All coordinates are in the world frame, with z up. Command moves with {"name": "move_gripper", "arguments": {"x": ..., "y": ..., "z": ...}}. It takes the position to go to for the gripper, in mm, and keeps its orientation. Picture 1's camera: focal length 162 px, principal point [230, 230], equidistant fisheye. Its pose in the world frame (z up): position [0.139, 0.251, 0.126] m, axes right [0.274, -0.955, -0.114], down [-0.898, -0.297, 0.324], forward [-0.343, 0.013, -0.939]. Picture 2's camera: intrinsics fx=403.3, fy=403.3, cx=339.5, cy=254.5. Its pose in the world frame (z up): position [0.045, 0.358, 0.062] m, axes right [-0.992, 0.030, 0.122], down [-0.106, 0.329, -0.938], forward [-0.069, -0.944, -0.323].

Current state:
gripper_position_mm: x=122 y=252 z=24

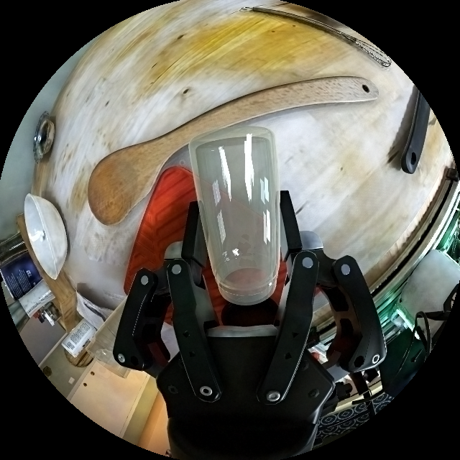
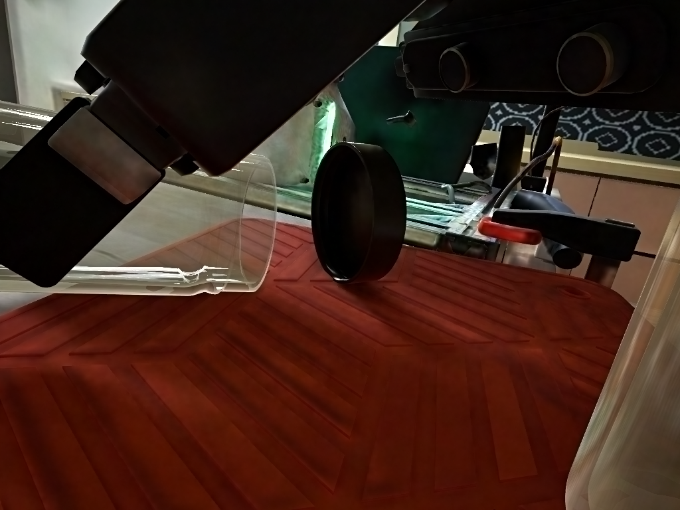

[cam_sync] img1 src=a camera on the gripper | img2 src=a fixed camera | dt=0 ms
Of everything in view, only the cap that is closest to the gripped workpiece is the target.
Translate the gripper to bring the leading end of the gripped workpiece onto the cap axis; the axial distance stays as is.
{"name": "move_gripper", "arguments": {"x": 122, "y": 252, "z": 27}}
